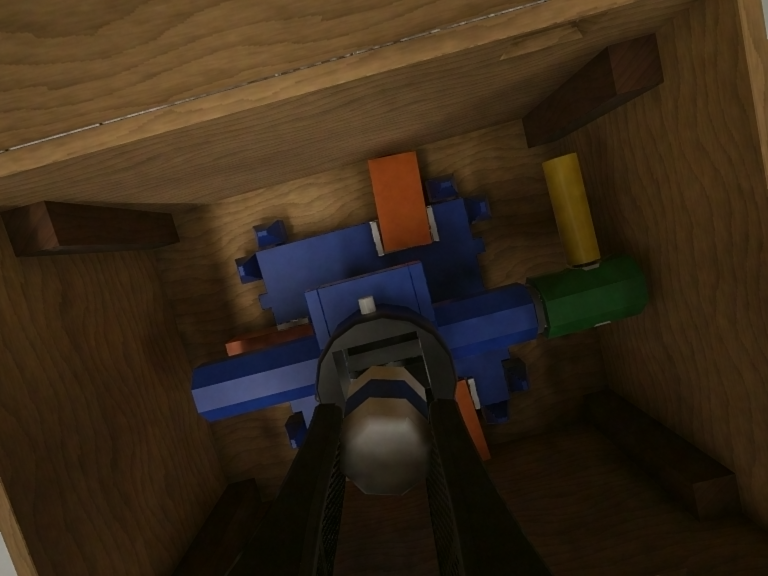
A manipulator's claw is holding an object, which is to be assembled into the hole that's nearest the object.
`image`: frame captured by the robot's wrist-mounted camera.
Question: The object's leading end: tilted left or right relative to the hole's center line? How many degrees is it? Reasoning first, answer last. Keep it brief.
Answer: Leading end at (386, 397)
30 mm back along its center line: (385, 461)
If it were straight, that would be at (386, 443)
The difference has a component of 1.7 px left
At about 4.27 px/mm, that's 1.7 / 4.27 = 0.4 mm
Its tail end leans asin(0.4 / 30) = 1° that way, so its leading end points right
Answer: 1° right
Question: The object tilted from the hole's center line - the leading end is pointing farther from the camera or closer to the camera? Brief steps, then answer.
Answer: If it were straight, the object would be seen about 20° from end-on
It's seen about 29° from end-on
Its tail end leans 29 - 20 = 9° farther from the camera, so its leading end points closer to the camera
Answer: closer
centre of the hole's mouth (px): (386, 385)
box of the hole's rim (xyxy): [331, 330, 440, 440]
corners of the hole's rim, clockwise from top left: (331, 352), (417, 330), (440, 419), (356, 440)
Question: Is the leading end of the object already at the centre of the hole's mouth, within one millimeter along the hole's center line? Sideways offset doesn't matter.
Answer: no
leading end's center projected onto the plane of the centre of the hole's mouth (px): (386, 387)
